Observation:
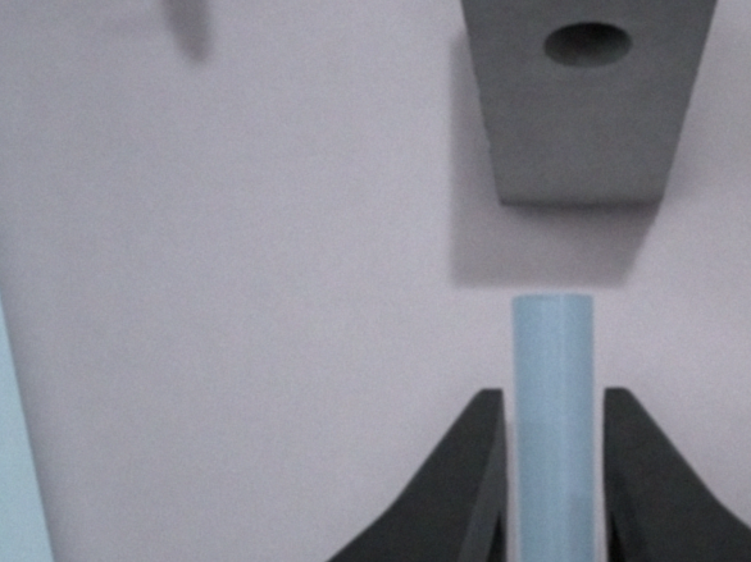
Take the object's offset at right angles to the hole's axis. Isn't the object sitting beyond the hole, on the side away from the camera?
Yes
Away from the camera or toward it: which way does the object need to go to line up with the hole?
toward
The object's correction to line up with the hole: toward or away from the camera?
Toward
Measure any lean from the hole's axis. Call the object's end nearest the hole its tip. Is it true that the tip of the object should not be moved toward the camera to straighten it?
Yes
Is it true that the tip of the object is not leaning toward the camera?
No
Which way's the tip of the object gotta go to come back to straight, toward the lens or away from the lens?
Away
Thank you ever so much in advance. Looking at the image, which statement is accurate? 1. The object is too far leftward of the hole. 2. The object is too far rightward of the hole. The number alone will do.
1
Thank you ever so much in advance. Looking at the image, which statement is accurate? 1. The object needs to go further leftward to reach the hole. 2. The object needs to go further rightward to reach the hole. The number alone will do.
2
